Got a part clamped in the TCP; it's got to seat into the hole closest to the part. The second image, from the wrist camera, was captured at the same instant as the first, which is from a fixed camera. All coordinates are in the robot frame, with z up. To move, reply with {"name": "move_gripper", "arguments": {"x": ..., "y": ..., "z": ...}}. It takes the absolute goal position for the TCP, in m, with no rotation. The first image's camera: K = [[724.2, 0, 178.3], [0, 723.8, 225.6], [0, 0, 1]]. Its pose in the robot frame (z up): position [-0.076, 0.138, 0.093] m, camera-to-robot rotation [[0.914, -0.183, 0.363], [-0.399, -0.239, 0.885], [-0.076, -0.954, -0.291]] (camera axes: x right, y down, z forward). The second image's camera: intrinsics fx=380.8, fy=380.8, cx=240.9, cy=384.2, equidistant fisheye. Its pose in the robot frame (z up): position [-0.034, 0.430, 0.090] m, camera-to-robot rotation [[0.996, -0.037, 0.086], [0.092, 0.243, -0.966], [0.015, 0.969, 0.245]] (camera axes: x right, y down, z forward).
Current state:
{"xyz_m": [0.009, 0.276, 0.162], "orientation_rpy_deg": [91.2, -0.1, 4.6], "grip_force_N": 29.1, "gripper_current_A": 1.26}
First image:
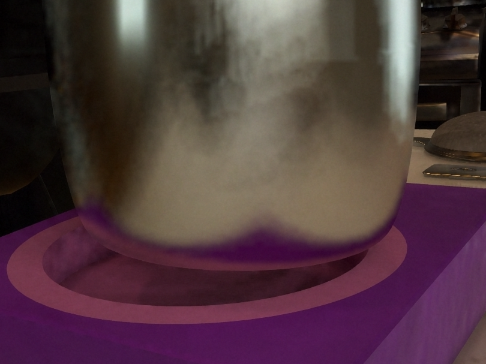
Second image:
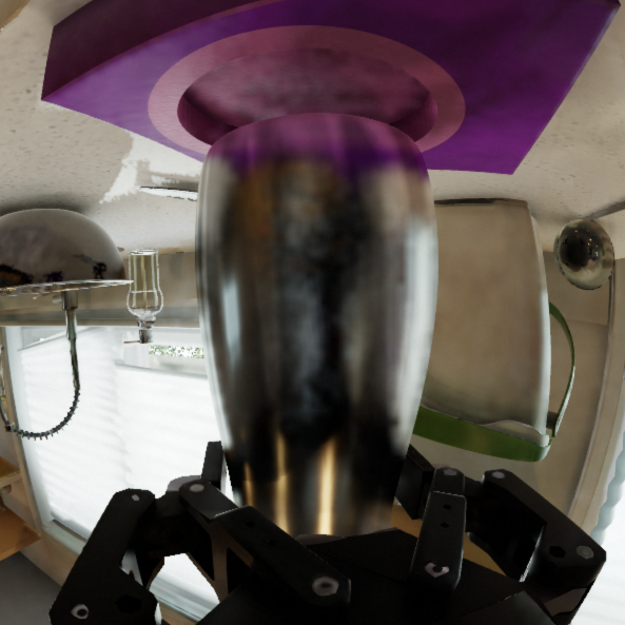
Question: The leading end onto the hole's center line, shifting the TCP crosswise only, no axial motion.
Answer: {"name": "move_gripper", "arguments": {"x": 0.005, "y": 0.288, "z": 0.162}}
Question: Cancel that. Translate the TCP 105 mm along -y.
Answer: {"name": "move_gripper", "arguments": {"x": 0.009, "y": 0.171, "z": 0.162}}
